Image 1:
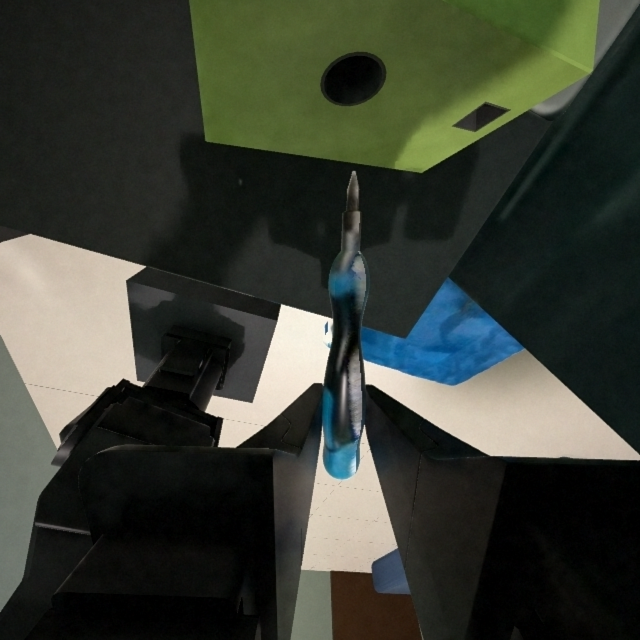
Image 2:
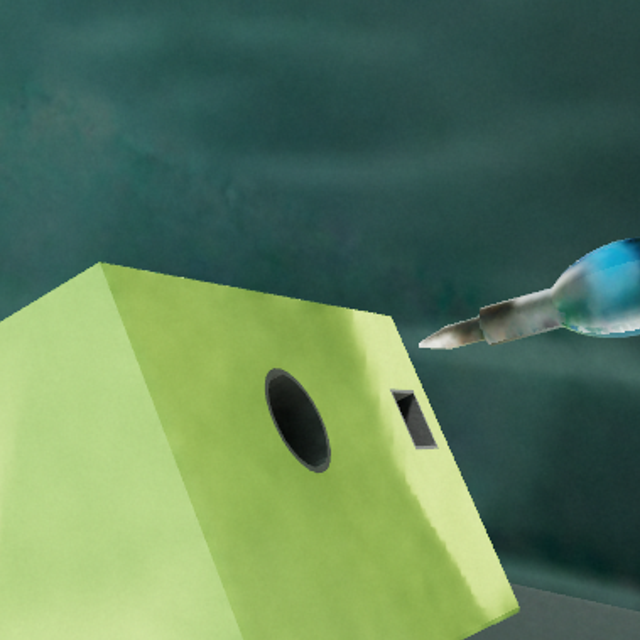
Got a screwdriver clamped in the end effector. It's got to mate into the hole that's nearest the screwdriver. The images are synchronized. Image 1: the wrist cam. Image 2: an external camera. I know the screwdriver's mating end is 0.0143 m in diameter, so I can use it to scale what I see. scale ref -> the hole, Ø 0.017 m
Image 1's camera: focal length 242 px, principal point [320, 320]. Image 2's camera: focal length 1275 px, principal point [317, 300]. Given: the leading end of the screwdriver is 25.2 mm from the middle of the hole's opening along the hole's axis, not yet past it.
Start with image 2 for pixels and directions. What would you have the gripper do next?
Swing the screwdriver's tail end 12° up in the image, pivoting on its leading end. Shift the screwdriver 1.8 mm down in the image and 1.1 mm farther from the camera. Then guide it straight in.
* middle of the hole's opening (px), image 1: [352, 82]
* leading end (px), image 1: [354, 171]
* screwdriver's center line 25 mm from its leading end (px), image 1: [349, 256]
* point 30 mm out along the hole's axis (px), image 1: [356, 190]
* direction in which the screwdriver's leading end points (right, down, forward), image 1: [0.01, -0.94, -0.33]
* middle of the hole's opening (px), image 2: [298, 420]
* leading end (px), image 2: [419, 345]
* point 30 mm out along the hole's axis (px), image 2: [452, 341]
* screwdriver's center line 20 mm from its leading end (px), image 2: [538, 312]
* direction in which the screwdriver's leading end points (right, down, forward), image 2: [-0.89, 0.26, 0.38]
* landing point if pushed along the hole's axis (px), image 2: [291, 411]
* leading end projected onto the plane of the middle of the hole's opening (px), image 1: [351, 77]

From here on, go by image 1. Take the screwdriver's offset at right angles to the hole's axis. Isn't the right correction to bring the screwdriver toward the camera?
No
